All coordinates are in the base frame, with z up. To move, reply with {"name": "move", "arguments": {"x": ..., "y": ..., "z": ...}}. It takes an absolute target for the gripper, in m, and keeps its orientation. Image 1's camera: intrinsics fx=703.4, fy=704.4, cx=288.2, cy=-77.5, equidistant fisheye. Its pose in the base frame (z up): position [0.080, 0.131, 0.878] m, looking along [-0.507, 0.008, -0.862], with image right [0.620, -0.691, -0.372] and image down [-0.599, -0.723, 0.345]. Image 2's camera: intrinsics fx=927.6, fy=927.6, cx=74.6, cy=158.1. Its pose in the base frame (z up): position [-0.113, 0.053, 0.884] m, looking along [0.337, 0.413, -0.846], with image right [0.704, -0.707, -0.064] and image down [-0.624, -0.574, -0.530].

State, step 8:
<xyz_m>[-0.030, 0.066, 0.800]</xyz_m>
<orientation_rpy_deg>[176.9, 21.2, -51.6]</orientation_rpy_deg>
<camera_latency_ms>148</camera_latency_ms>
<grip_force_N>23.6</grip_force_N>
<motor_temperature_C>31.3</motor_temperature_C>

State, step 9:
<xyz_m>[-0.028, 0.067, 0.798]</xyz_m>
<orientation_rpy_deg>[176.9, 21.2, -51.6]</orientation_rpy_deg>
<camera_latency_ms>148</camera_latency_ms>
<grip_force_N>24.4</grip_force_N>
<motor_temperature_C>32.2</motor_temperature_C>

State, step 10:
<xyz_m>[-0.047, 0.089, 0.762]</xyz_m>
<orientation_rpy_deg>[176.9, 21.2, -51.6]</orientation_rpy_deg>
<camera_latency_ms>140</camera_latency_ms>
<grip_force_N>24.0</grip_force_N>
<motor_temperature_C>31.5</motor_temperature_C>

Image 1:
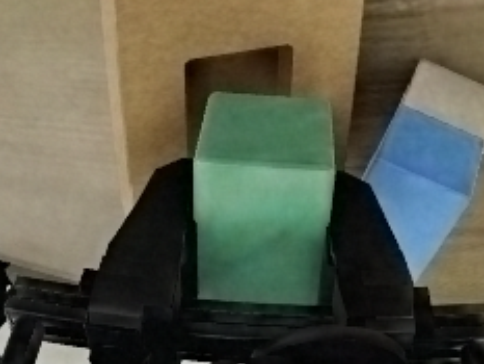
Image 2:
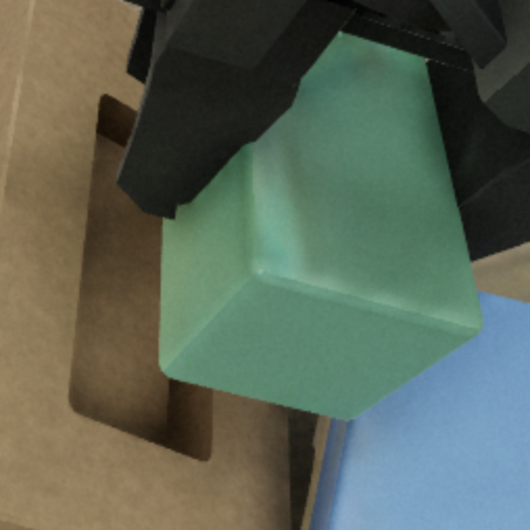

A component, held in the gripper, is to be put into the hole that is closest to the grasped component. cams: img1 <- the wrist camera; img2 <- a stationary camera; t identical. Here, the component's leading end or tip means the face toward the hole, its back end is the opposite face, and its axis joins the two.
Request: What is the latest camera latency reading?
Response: 140 ms
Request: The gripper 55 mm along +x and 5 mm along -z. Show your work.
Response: Now at [-0.047, 0.089, 0.762]
Move by [0.055, 0.000, -0.005]
x: -0.047 + 0.055 = 0.008
y: 0.089 + 0.000 = 0.089
z: 0.762 - 0.005 = 0.757
So: {"name": "move", "arguments": {"x": 0.008, "y": 0.089, "z": 0.757}}
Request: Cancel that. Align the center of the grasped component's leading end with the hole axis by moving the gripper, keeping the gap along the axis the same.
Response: {"name": "move", "arguments": {"x": -0.047, "y": 0.089, "z": 0.762}}
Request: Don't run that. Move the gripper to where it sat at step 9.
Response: {"name": "move", "arguments": {"x": -0.028, "y": 0.067, "z": 0.798}}
